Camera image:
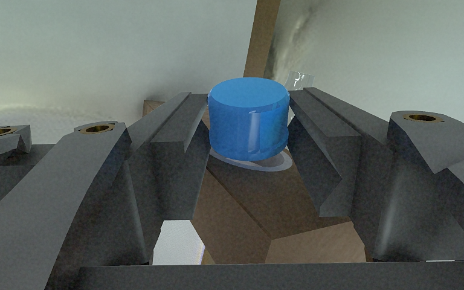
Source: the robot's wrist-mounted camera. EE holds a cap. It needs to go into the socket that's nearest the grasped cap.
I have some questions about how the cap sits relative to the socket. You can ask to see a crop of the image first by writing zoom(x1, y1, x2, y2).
zoom(170, 40, 360, 230)
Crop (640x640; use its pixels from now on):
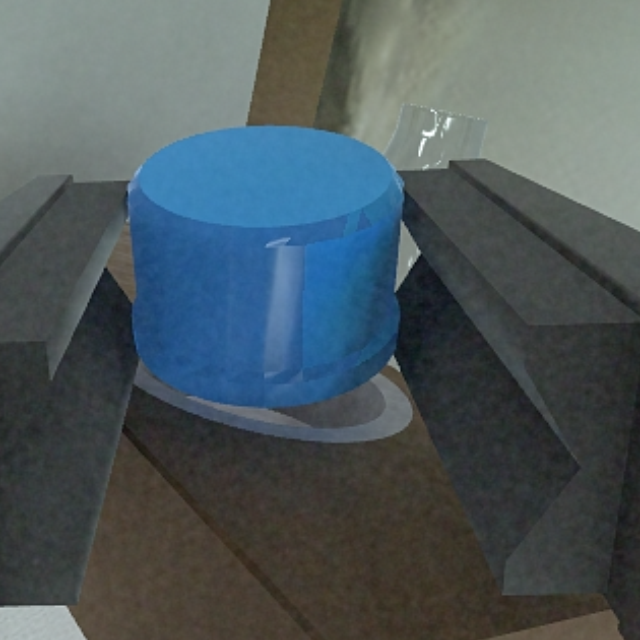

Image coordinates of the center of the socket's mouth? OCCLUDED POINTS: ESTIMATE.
(259, 371)

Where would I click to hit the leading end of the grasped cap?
(264, 326)

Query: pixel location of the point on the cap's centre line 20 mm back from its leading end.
(264, 177)

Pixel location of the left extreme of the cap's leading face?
(137, 318)

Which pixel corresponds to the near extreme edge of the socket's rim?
(248, 418)

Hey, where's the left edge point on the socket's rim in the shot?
(135, 341)

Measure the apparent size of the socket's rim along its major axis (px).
260 px

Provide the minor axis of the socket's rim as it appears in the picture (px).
84 px

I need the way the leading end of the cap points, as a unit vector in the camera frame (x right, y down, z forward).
[0.04, 0.82, 0.57]

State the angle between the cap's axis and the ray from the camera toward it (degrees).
57 degrees

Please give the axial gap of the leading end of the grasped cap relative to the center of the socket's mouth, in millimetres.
11 mm

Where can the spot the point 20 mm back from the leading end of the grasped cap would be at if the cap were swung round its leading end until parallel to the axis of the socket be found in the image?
(302, 168)

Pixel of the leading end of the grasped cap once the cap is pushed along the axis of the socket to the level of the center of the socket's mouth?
(245, 406)

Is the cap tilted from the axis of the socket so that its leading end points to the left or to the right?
Right

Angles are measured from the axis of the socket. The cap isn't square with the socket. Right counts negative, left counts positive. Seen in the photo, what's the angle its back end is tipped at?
11°

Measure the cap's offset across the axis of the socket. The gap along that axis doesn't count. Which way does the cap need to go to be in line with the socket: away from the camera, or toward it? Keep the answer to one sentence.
It needs to go away from the camera.

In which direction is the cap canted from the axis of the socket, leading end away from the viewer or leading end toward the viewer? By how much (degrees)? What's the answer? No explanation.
Away, 18 degrees

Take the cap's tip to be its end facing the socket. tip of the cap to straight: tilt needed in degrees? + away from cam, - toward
-18°

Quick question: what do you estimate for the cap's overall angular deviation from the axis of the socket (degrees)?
21 degrees
